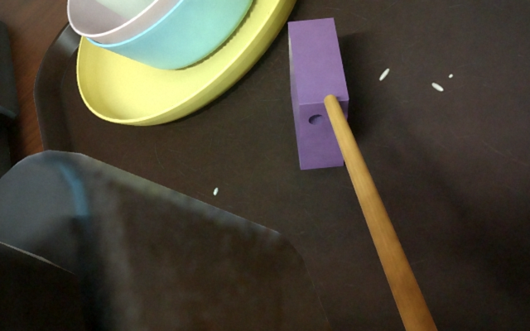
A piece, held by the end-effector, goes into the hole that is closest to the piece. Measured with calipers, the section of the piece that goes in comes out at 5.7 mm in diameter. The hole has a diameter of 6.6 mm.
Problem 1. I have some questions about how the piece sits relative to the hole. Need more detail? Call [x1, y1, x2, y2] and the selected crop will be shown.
[260, 50, 400, 190]
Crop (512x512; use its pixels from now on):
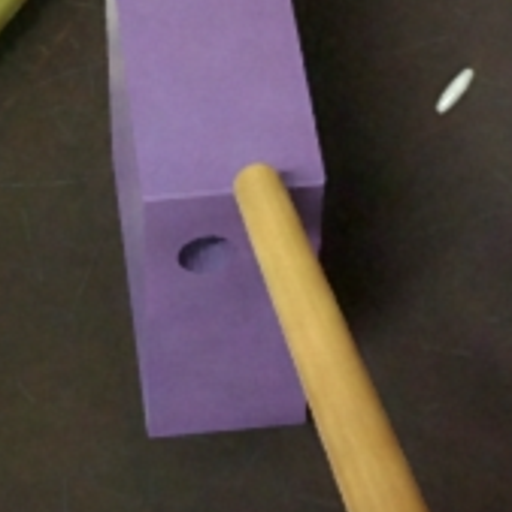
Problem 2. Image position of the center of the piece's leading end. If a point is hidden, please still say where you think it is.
(255, 179)
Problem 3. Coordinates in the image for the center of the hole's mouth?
(207, 254)
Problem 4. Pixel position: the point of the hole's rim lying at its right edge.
(237, 249)
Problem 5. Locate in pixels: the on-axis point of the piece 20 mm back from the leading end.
(300, 293)
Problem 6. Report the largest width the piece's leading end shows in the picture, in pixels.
49
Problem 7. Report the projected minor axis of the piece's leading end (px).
39
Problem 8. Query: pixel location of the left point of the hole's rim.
(177, 259)
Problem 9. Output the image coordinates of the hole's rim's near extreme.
(204, 236)
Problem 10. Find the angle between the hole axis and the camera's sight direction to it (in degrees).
53
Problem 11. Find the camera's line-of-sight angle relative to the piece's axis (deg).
37
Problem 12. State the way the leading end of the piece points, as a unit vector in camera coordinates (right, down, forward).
[-0.14, -0.64, 0.76]
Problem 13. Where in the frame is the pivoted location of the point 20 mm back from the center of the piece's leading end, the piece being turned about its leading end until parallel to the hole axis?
(281, 333)
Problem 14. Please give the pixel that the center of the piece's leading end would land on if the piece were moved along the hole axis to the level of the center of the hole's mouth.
(253, 170)
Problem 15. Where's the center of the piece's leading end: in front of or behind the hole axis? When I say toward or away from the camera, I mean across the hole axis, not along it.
In front
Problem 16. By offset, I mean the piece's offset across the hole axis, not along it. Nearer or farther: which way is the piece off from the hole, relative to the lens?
Nearer
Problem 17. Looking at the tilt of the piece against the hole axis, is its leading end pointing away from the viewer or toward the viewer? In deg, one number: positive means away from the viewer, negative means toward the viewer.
+15
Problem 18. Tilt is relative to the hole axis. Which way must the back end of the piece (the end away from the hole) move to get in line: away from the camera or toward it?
Away from the camera
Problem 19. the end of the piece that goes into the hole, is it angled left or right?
left
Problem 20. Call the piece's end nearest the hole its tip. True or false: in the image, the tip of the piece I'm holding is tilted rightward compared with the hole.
False
